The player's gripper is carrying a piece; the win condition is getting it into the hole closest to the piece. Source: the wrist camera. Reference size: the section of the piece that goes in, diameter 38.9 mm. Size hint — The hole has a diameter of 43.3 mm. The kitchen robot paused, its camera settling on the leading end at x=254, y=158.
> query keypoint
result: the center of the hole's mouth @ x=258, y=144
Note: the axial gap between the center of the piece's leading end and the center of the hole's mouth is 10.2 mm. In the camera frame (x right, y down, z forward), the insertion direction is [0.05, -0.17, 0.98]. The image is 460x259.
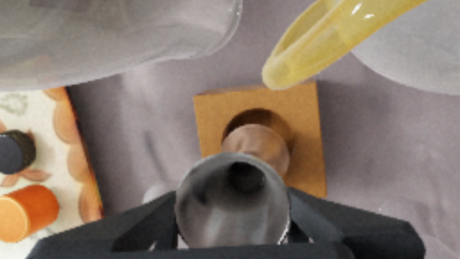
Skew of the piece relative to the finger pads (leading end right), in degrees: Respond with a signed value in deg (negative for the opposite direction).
+8
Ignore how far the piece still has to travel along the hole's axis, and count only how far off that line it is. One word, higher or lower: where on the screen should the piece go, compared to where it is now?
higher
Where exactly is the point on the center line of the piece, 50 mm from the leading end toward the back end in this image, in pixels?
x=244, y=182
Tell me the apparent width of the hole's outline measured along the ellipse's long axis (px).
74 px
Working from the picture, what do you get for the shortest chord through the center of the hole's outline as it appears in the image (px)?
71 px
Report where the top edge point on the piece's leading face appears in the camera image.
x=254, y=124
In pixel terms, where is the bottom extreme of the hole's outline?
x=258, y=180
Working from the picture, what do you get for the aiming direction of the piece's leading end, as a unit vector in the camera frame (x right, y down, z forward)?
[0.04, -0.14, 0.99]
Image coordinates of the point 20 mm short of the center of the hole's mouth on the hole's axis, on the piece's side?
x=255, y=153
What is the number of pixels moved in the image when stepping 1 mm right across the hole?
1.7
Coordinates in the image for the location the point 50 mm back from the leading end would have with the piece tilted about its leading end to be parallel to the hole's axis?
x=243, y=186
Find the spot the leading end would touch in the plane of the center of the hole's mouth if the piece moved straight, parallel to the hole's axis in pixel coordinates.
x=256, y=153
